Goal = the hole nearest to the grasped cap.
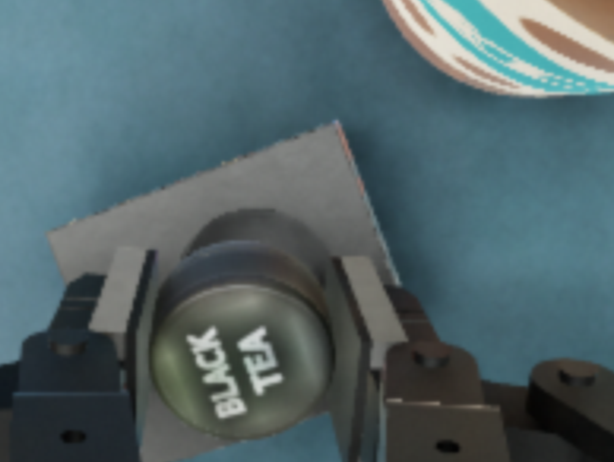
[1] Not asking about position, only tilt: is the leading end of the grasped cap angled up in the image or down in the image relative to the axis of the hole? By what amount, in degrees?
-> up, 12°

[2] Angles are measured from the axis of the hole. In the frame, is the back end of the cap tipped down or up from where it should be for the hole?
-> down

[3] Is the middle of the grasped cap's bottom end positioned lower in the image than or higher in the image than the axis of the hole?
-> lower

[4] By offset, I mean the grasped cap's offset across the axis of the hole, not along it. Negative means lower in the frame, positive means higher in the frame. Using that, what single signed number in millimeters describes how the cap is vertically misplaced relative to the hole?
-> -2 mm

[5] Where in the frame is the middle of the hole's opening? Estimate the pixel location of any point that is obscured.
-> (255, 290)

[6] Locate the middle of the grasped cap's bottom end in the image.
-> (241, 322)

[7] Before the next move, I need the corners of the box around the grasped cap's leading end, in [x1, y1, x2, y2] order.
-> [152, 239, 328, 398]

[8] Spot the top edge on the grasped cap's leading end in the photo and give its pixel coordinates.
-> (241, 239)

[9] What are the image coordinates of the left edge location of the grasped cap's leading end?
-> (152, 323)

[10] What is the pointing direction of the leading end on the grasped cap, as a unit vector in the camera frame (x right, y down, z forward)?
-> [-0.01, -0.23, 0.97]

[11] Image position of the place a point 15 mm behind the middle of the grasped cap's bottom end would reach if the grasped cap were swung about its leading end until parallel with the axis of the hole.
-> (229, 343)

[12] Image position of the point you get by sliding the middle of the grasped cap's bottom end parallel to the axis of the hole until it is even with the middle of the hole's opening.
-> (253, 299)
